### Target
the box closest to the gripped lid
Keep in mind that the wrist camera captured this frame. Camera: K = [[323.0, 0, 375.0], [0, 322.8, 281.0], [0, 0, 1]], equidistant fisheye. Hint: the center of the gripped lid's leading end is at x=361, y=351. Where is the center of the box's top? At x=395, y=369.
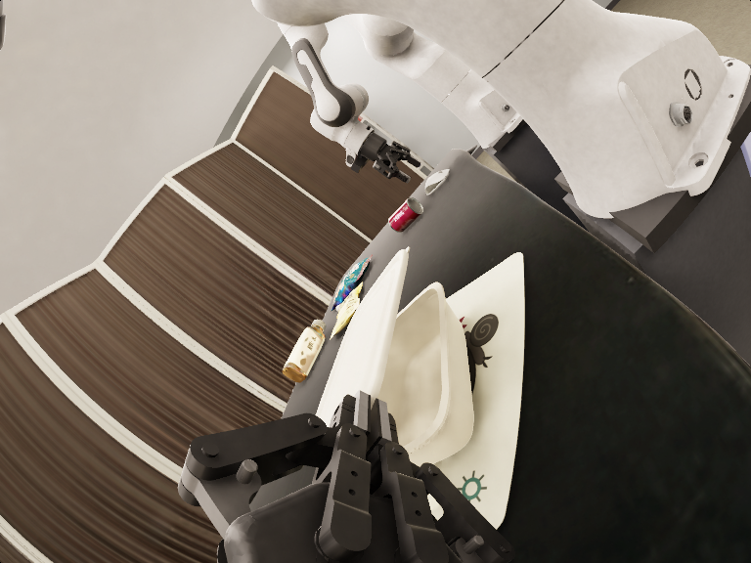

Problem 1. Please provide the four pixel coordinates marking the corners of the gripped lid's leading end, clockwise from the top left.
x=414, y=238, x=374, y=427, x=303, y=469, x=356, y=316

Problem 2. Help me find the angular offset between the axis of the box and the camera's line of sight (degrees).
66°

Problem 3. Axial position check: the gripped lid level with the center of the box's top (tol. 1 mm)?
no

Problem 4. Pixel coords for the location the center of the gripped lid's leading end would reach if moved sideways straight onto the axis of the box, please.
x=363, y=348

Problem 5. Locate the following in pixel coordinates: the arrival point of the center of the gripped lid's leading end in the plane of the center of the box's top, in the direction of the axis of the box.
x=394, y=371

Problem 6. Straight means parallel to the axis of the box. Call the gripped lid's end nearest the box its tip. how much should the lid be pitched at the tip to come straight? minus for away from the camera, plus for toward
-5°

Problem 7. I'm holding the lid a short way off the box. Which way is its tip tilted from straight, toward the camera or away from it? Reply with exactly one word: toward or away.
toward

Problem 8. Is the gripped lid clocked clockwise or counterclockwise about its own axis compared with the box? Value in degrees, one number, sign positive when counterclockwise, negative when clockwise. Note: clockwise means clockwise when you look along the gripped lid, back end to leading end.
-8

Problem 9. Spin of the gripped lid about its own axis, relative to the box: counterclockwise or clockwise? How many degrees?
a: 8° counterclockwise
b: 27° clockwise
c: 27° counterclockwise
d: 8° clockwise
d
